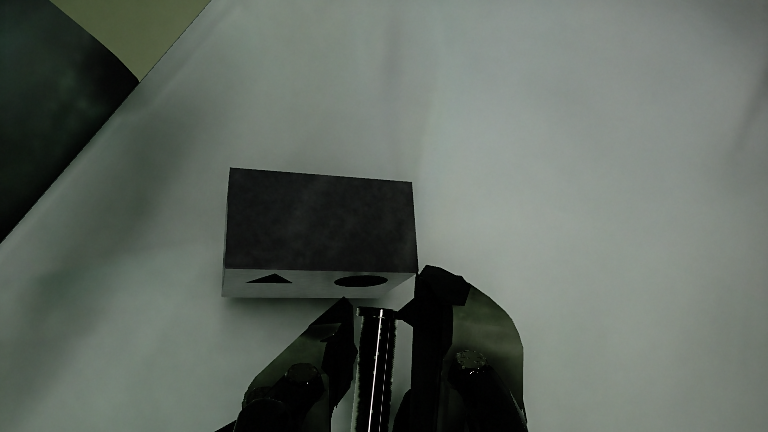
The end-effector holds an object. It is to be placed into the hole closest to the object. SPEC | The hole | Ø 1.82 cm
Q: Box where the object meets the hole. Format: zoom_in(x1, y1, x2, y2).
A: zoom_in(220, 172, 480, 432)
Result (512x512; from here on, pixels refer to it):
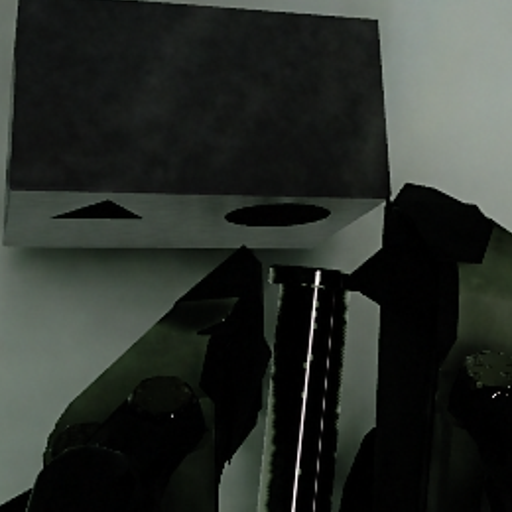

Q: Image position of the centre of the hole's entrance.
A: (277, 215)

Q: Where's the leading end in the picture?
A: (317, 269)

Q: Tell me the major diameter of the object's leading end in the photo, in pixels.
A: 94

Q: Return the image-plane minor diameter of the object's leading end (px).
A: 3

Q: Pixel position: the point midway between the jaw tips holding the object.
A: (315, 301)

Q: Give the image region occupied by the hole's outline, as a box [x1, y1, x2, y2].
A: [224, 203, 329, 226]

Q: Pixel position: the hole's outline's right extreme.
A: (330, 213)

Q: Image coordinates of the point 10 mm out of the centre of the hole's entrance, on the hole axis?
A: (279, 273)

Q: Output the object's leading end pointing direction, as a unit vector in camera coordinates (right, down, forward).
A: [0.09, -0.97, 0.20]

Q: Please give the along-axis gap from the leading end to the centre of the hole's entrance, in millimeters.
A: 9.9

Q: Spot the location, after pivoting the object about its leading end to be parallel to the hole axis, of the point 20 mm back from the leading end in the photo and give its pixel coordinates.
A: (323, 392)

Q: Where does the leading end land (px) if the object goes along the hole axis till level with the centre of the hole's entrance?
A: (314, 211)

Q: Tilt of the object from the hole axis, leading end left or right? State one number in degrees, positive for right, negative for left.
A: 8

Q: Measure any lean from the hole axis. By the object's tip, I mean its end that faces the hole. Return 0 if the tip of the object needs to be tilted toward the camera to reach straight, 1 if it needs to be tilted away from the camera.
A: 1

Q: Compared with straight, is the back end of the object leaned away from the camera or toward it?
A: Away from the camera
